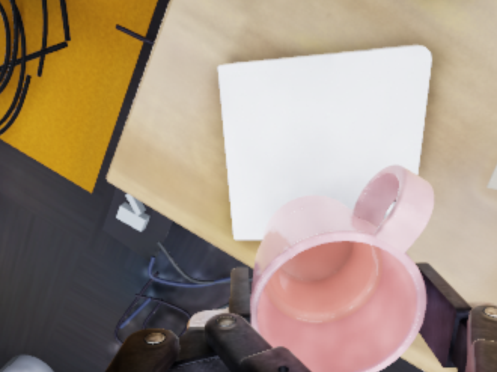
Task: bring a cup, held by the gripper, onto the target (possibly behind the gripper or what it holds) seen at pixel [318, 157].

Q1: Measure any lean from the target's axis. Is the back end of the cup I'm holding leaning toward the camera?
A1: Yes.

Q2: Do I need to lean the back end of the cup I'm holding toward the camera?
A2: No.

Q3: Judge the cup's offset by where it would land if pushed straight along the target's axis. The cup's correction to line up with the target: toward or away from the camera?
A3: Toward

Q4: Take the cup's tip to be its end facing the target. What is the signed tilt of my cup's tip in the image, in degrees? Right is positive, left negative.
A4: -13°

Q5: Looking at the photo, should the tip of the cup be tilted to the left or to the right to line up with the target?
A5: To the right.
